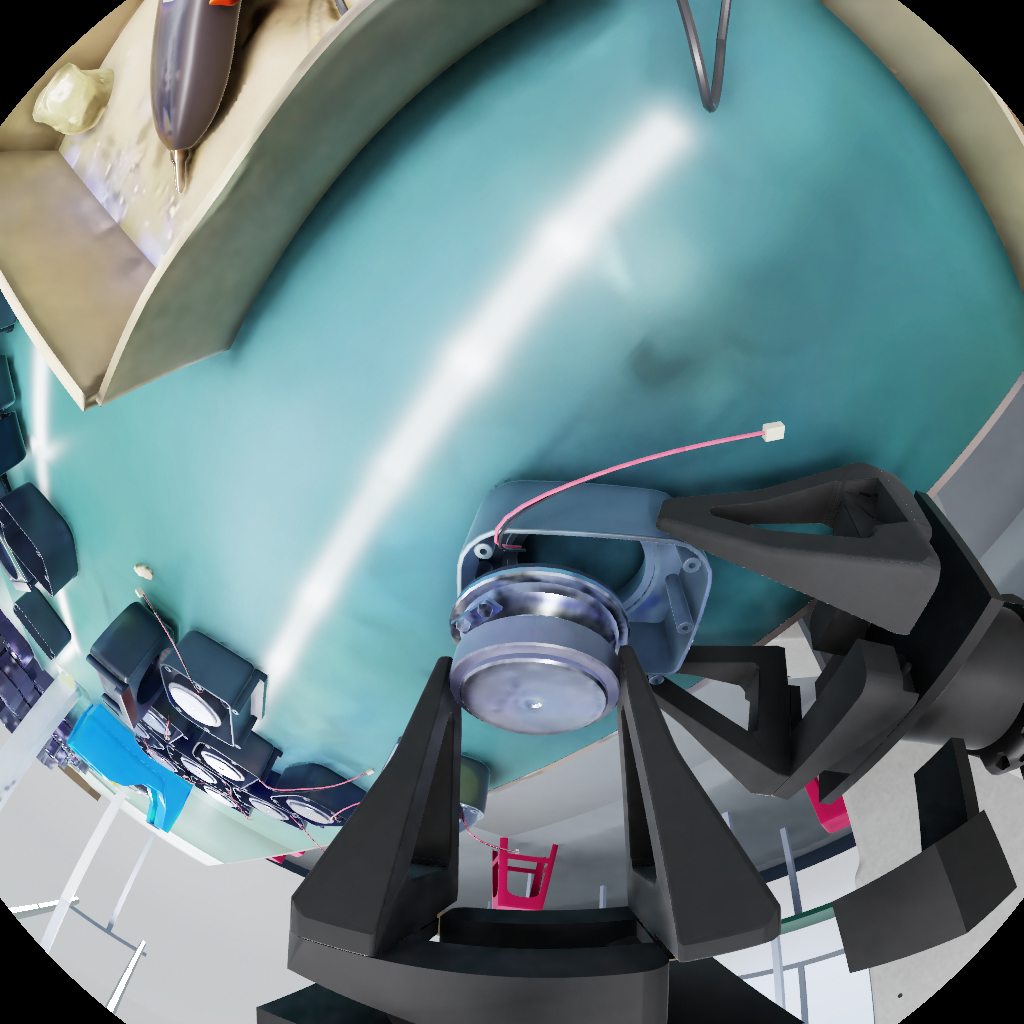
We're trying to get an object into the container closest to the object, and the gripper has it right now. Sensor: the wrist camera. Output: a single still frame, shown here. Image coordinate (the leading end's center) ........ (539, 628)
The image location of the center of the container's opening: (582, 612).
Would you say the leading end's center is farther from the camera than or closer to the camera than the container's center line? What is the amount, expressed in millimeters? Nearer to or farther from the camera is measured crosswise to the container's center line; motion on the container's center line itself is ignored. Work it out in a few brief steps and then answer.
Leading end at (539, 628), container at (582, 612)
Gap along the axis ≈ 9.6 mm
Pushed straight in, it lands at (541, 607)
Its miss has a component of 3.9 px closer to the camera
Scale that way ≈ 2.34 px/mm
Offset = 3.9 / 2.34 = 1.7 mm
So: 1.7 mm closer
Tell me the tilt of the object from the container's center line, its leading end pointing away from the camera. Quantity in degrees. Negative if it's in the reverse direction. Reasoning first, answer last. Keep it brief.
If it were straight, the object would be seen about 45° from end-on
It's seen about 50° from end-on
Its rear end leans 50 - 45 = 5° farther from the camera, so its leading end points closer to the camera
So: -5
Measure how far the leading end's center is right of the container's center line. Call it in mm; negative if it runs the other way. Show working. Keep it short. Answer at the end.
Leading end at (539, 628), container at (582, 612)
Gap along the axis ≈ 9.6 mm
Pushed straight in, it lands at (541, 607)
Its miss has a component of 41.0 px left
Scale that way ≈ 3.18 px/mm
Offset = 41.0 / 3.18 = 12.9 mm
So: -12.9
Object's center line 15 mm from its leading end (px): (535, 669)
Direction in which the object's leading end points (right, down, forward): [0.11, -0.56, 0.82]
